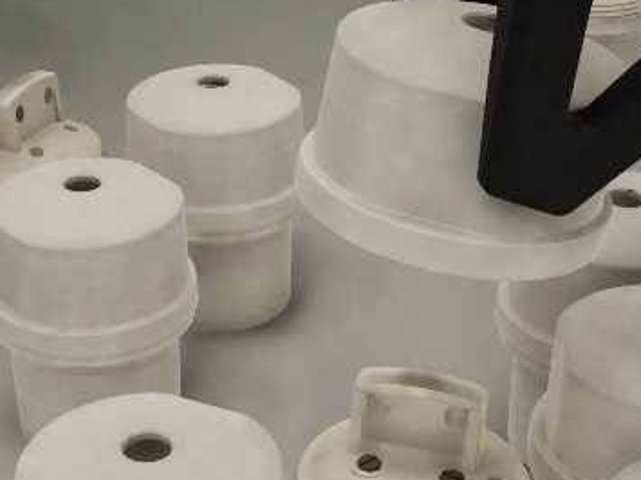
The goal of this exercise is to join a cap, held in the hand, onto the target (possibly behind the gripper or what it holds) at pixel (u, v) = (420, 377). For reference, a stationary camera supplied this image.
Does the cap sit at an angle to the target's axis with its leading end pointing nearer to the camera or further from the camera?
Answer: Nearer

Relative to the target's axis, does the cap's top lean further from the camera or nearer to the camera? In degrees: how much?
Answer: Further, 2.8°

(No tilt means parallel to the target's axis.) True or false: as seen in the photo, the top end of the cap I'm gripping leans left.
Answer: False

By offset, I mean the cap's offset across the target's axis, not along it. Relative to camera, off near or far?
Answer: Near

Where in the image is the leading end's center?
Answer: [447, 206]

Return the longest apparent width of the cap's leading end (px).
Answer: 316 px

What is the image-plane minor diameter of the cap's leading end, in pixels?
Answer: 126 px

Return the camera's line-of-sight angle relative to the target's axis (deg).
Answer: 56.8°

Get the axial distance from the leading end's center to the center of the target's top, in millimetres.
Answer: 39 mm

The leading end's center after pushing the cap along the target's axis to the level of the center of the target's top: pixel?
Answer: [434, 406]

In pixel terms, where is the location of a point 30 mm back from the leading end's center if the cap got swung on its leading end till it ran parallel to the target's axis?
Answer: [458, 30]
